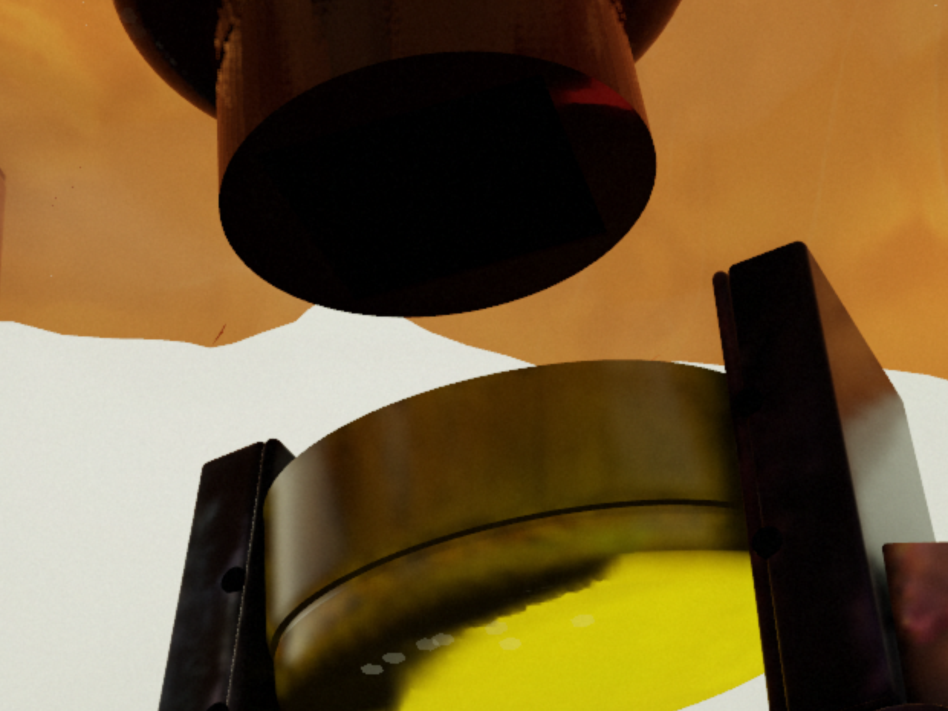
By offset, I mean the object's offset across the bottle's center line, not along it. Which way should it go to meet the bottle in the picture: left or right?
Left

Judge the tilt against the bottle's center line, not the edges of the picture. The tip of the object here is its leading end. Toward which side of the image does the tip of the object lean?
Left

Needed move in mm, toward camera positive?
17 mm

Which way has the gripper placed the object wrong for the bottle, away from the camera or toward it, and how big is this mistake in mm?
Away from the camera, 17 mm.

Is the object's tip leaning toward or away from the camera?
It's leaning toward the camera.

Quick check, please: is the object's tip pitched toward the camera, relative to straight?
Yes

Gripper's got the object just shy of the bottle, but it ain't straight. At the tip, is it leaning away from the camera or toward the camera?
Toward
